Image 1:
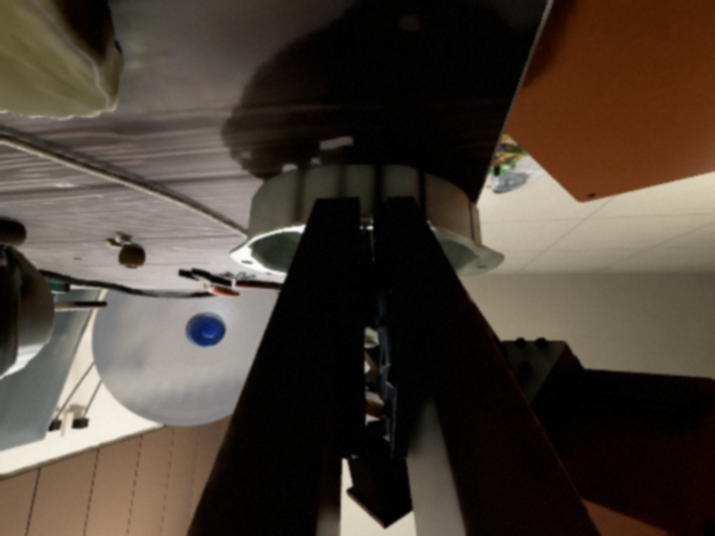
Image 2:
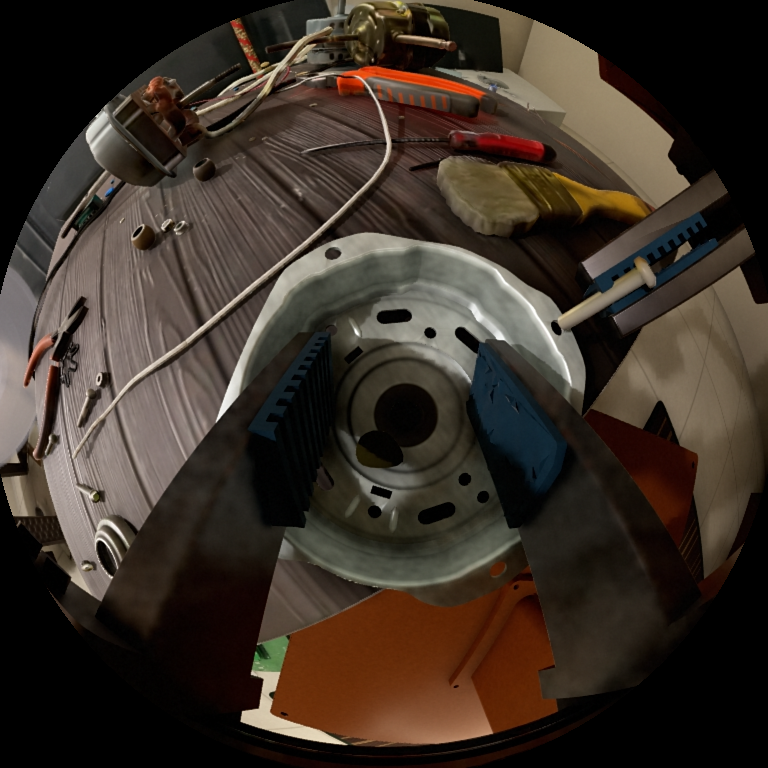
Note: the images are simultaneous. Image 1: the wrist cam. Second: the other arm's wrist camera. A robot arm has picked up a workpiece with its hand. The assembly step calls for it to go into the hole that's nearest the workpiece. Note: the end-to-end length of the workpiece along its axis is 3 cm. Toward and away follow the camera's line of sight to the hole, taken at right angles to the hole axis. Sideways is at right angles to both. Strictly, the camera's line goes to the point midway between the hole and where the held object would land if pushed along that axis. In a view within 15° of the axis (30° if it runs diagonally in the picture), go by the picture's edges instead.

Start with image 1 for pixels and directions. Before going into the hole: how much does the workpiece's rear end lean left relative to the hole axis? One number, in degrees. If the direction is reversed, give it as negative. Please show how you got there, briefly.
Leading end at (364,231)
30 mm back along its center line: (367,343)
If it were straight, that would be at (361,350)
The difference has a component of 6.0 px right
At about 4.43 px/mm, that's 6.0 / 4.43 = 1.4 mm
Its rear end leans asin(1.4 / 30) = 3° that way, so its leading end points left
=> -3
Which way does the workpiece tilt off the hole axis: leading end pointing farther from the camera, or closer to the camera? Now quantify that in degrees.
farther, 20°
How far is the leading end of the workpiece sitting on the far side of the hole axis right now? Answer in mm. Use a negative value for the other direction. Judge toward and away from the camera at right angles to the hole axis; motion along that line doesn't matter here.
0.0
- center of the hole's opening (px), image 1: (364,224)
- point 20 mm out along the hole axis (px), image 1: (362,301)
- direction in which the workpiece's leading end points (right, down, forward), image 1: [-0.02, -0.85, 0.53]
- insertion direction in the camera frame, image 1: [0.03, -0.98, 0.21]
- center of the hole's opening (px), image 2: (557,327)
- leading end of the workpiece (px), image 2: (561,324)
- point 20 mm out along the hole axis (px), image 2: (602,295)
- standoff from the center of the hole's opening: 1.9 mm
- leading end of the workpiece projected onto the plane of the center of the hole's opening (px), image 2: (557,327)
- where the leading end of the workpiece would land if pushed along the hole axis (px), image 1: (364,224)
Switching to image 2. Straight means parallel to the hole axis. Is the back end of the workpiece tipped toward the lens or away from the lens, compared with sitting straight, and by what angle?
Away from the lens, 20°
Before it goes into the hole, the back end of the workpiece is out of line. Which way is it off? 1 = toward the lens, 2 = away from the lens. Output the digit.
2
